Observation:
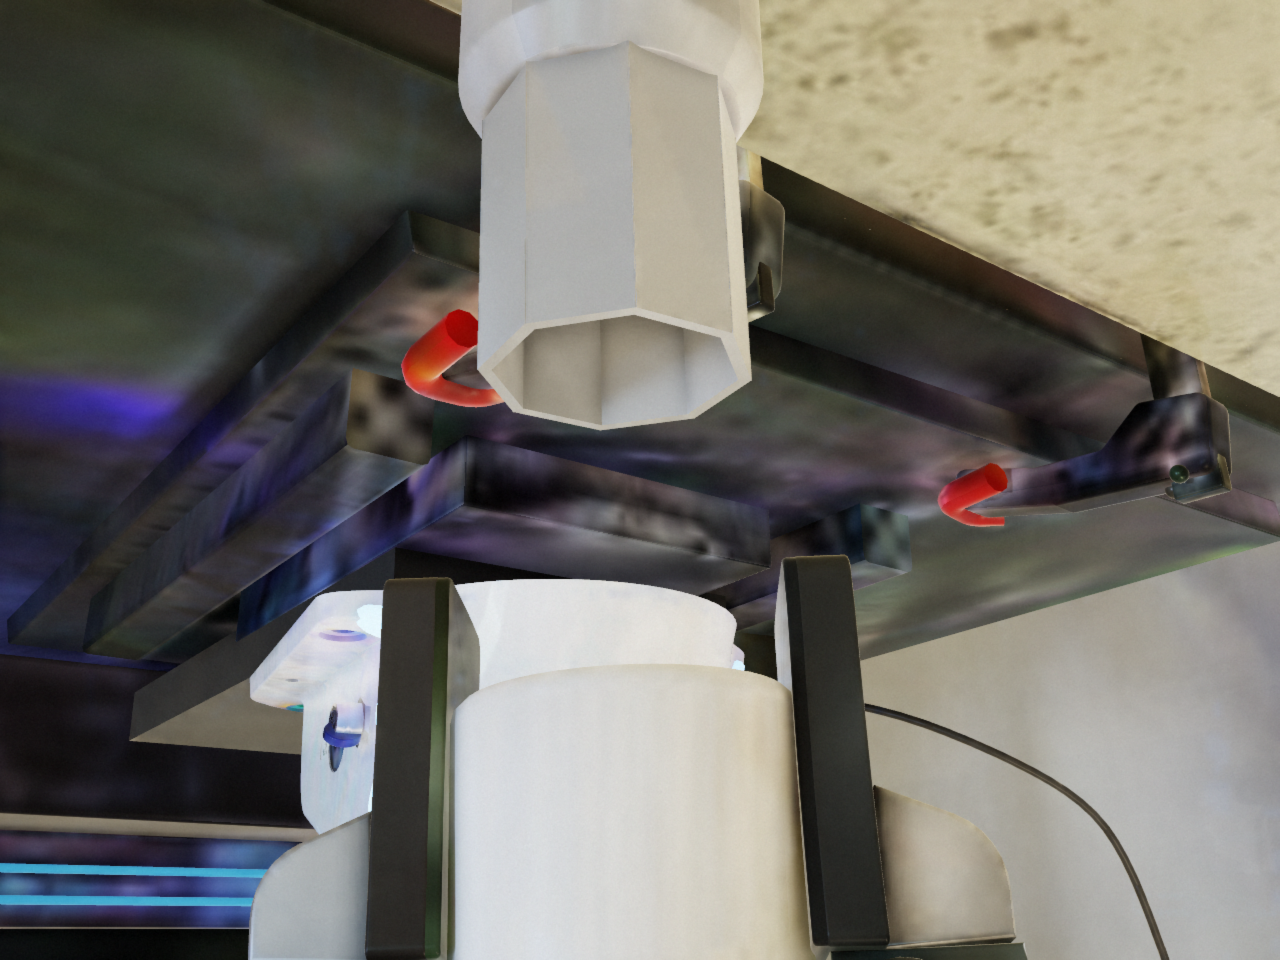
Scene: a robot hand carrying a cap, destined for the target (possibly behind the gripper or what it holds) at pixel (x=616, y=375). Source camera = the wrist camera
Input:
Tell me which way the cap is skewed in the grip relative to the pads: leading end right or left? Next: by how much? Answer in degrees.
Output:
Left, 1 degree
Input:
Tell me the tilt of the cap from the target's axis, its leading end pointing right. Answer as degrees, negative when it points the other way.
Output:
-1
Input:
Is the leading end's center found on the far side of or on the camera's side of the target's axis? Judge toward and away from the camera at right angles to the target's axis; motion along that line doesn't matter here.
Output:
Far side
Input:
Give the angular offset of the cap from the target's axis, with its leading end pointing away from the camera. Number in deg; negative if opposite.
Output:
1
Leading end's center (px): [625, 700]
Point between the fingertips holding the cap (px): [623, 594]
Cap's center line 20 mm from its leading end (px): [634, 905]
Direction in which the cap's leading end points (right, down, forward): [-0.05, -0.92, 0.38]
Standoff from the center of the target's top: 35.0 mm
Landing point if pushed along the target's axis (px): [617, 390]
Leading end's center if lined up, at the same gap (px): [624, 692]
